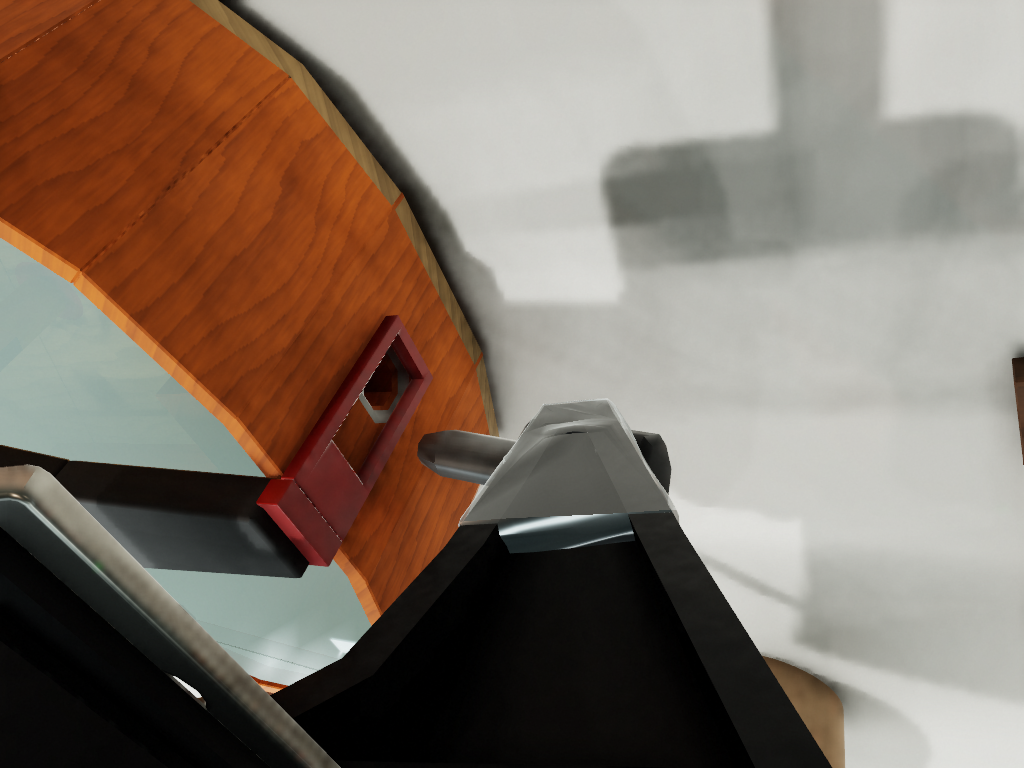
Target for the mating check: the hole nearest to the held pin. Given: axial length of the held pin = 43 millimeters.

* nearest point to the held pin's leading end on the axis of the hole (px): (403, 407)
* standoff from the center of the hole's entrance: 5 mm
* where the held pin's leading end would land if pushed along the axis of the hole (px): (403, 448)
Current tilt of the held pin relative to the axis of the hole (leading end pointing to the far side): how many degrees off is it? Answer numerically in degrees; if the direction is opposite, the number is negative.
1
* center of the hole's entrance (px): (381, 407)
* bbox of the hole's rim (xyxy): [334, 339, 420, 481]
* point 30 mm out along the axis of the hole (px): (534, 404)
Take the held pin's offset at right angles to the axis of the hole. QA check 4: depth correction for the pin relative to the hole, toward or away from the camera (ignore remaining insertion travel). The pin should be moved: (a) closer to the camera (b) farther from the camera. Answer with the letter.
a
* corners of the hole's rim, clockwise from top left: (396, 339), (420, 380), (364, 481), (334, 440)
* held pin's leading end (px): (425, 448)
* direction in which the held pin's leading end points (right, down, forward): [-0.87, -0.12, 0.48]
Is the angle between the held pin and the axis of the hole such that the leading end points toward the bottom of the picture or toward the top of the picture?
up
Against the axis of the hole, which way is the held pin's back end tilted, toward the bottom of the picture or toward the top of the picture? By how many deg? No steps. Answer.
down, 9°
